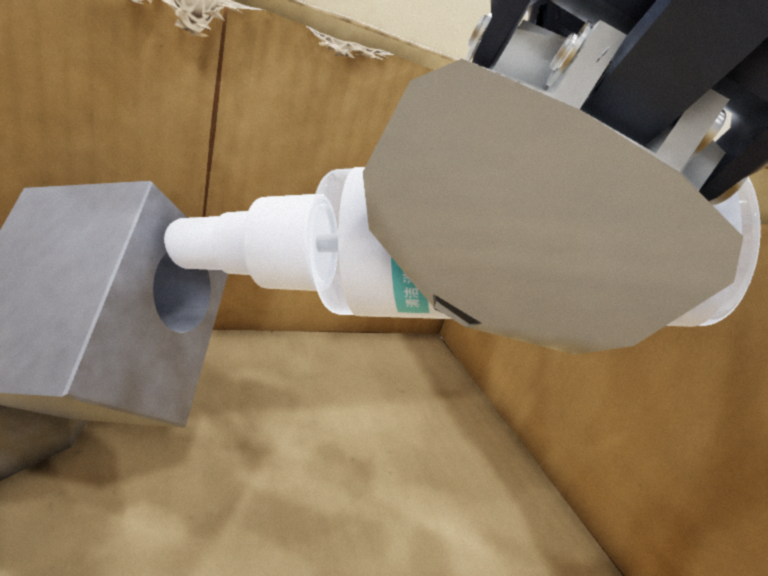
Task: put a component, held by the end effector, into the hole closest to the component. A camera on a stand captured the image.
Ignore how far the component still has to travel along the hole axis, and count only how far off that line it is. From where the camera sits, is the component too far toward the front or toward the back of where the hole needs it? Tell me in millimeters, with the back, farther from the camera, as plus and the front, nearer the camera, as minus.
-5.3 mm
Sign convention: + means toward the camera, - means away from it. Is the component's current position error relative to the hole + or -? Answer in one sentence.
The error is +.
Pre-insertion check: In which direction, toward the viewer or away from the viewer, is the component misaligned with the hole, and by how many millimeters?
Toward the viewer, 5.3 mm
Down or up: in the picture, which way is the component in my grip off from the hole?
up
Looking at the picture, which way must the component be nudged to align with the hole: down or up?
Down
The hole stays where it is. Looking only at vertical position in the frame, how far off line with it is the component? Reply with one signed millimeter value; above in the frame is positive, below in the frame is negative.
+13.9 mm
